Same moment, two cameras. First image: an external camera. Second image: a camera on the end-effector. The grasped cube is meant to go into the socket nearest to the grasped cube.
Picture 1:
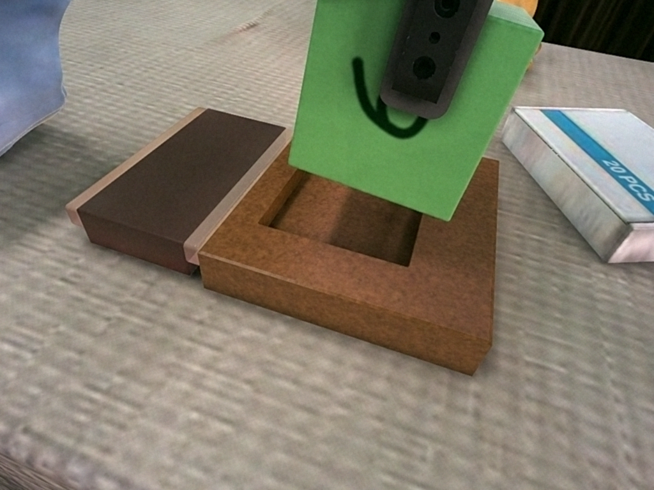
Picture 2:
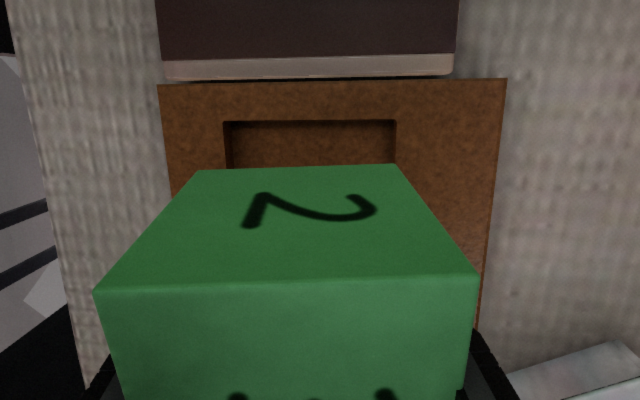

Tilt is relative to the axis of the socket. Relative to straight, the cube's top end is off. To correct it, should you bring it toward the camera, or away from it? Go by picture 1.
toward

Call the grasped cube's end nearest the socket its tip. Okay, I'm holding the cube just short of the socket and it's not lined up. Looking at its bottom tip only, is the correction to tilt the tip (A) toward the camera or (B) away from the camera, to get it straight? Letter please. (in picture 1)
B

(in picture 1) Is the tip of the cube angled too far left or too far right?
Too far left

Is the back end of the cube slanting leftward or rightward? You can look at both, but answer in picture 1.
It slants rightward.

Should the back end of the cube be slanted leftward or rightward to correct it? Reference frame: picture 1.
It should be slanted leftward.

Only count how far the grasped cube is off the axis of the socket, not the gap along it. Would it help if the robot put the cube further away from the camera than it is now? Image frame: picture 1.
Yes

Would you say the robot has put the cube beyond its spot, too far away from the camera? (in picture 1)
No

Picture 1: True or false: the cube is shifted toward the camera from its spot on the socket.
True

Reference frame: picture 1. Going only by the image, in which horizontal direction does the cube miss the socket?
Rightward

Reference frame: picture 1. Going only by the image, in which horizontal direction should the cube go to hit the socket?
Leftward
